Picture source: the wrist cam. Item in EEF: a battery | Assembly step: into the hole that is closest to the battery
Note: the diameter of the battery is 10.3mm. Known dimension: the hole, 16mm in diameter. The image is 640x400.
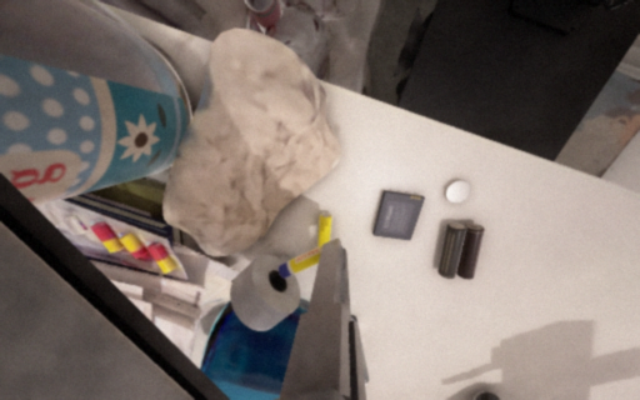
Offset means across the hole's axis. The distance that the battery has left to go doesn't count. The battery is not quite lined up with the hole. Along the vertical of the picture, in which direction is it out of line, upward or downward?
Upward

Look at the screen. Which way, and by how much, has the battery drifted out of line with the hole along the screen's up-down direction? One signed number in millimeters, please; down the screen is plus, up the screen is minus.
-3.7 mm

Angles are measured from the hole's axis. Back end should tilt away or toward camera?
toward

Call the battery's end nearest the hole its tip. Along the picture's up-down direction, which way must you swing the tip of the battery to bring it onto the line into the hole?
Downward
